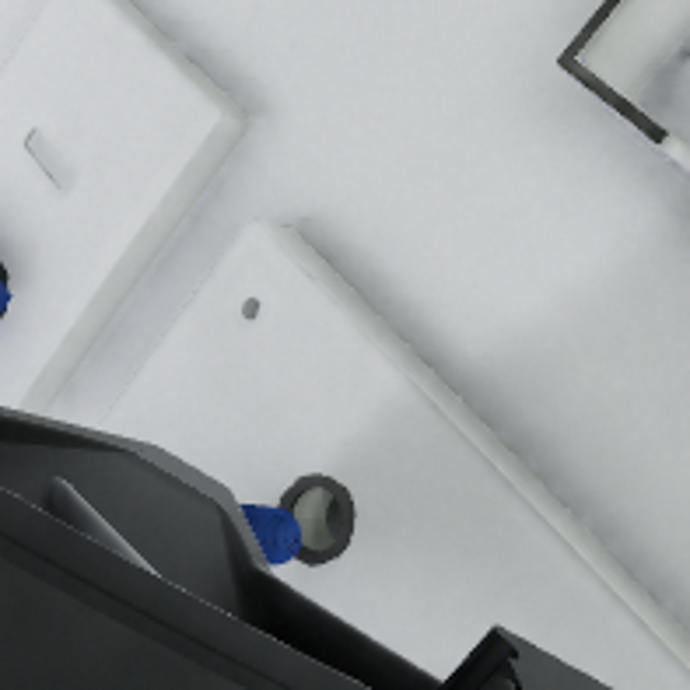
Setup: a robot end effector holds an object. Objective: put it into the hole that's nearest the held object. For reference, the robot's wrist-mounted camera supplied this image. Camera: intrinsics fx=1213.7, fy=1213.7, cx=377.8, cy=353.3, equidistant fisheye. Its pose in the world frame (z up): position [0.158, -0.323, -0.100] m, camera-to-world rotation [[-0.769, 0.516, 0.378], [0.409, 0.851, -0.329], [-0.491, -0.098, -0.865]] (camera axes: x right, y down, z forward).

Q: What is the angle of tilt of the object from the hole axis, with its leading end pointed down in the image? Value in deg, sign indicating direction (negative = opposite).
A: +2.6
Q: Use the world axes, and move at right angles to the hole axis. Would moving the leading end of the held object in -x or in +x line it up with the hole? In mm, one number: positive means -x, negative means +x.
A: +5
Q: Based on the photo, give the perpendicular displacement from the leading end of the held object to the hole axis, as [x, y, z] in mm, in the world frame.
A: [-4.9, 0.0, 0.0]
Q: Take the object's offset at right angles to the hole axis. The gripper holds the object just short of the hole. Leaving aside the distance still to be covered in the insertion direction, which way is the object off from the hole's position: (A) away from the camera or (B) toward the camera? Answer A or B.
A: A
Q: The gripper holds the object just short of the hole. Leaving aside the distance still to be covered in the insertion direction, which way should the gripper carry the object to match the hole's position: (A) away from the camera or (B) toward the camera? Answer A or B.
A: B
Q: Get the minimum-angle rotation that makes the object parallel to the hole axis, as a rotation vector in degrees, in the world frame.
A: [-2, 2, 0]
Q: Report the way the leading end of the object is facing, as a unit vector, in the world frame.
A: [0.04, 0.03, -1.00]
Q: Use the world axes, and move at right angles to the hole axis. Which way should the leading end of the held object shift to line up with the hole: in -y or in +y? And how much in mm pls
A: 0 mm
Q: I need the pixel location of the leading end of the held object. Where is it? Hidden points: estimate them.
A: (276, 536)
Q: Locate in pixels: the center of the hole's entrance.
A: (315, 519)
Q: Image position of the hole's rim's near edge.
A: (342, 518)
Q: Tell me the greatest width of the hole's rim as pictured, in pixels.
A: 64 px
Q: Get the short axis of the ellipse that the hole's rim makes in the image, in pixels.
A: 54 px
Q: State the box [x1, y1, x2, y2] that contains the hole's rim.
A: [288, 488, 342, 551]
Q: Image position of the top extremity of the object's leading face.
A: (275, 506)
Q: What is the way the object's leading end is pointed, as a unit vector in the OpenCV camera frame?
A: [0.47, 0.15, 0.87]
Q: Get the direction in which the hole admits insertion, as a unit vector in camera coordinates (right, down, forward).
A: [0.49, 0.10, 0.87]
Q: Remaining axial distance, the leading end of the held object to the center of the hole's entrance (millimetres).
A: 3 mm
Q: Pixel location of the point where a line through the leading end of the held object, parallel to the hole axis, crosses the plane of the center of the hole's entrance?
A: (288, 535)
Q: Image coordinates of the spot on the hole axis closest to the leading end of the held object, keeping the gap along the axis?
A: (302, 520)
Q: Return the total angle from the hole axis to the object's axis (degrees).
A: 2.9 degrees
